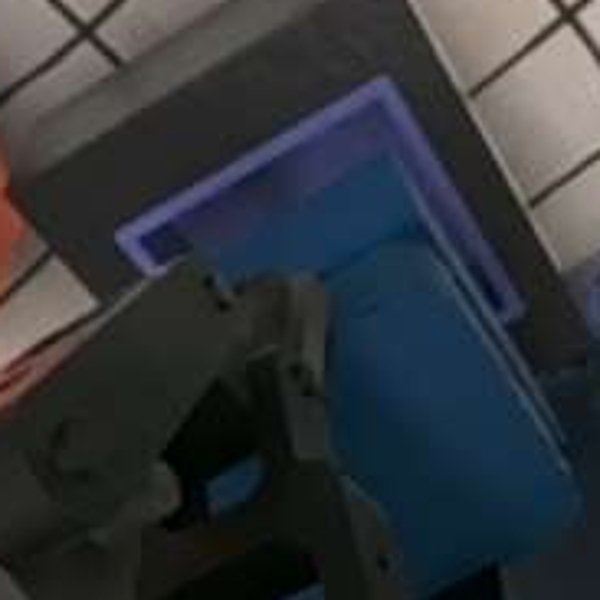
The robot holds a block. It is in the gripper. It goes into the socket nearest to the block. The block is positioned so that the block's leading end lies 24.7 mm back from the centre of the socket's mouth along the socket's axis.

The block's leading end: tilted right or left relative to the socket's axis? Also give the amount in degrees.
2 degrees left

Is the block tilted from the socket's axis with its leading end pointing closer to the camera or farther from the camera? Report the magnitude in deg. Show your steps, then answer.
Leading end at [340, 334]
50 mm back along its center line: [368, 462]
If it were straight, that would be at [360, 487]
The difference has a component of 21.9 px closer to the camera
At about 4.24 px/mm, that's 21.9 / 4.24 = 5.2 mm
Its tail end leans asin(5.2 / 50) = 6° that way, so its leading end points farther from the camera
=> 6 degrees farther

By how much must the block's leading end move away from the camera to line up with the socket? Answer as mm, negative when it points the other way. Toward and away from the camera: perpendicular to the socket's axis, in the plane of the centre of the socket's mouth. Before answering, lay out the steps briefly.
Leading end at [340, 334], socket at [329, 275]
Gap along the axis ≈ 24.7 mm
Pushed straight in, it lands at [333, 277]
Its miss has a component of 2.6 px farther from the camera
Scale that way ≈ 3.64 px/mm
Offset = 2.6 / 3.64 = 0.7 mm
=> -0.7
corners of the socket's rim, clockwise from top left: [135, 239], [379, 95], [507, 308], [287, 423]
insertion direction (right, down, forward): [-0.10, -0.56, 0.82]
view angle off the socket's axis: 30 degrees
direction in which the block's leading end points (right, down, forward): [-0.13, -0.46, 0.88]
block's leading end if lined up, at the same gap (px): [336, 331]
